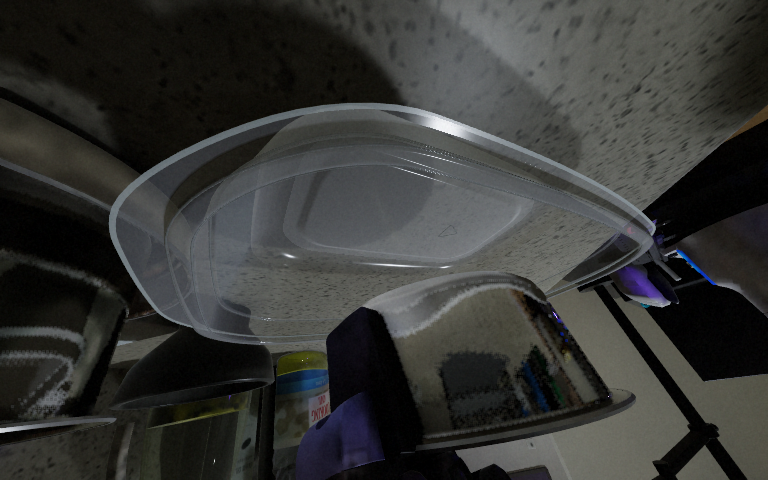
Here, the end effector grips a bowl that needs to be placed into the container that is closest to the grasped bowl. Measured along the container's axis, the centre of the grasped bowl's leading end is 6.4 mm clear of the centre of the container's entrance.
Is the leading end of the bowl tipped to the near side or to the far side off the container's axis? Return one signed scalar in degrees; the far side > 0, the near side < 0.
2
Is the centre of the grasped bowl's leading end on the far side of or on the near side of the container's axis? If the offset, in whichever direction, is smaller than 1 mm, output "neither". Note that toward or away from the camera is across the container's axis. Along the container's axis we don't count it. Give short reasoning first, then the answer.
Leading end at (431,311), container at (445,299)
Gap along the axis ≈ 6.4 mm
Pushed straight in, it lands at (427,299)
Its miss has a component of 4.3 px to the near side
Scale that way ≈ 0.52 px/mm
Offset = 4.3 / 0.52 = 8.3 mm
Answer: near side
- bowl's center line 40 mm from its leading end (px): (458,408)
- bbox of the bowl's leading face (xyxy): [341, 267, 524, 337]
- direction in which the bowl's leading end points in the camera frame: [-0.17, -0.81, 0.56]
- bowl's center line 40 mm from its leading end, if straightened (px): (459,407)
